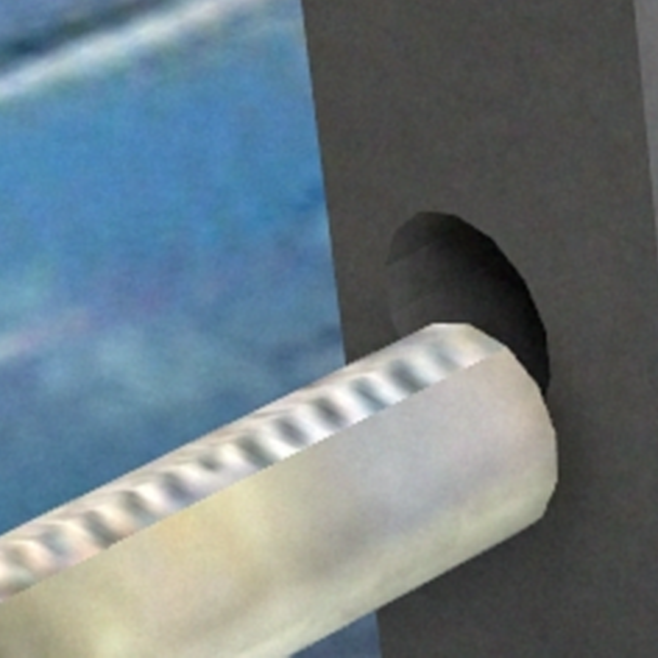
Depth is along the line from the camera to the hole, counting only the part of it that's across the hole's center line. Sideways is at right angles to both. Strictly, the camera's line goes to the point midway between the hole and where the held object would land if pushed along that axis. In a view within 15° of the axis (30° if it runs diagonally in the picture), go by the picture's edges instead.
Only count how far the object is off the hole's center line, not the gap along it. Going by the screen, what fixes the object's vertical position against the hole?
Bring it higher

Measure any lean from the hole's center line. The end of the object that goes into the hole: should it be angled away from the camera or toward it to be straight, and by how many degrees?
Toward the camera, 9°
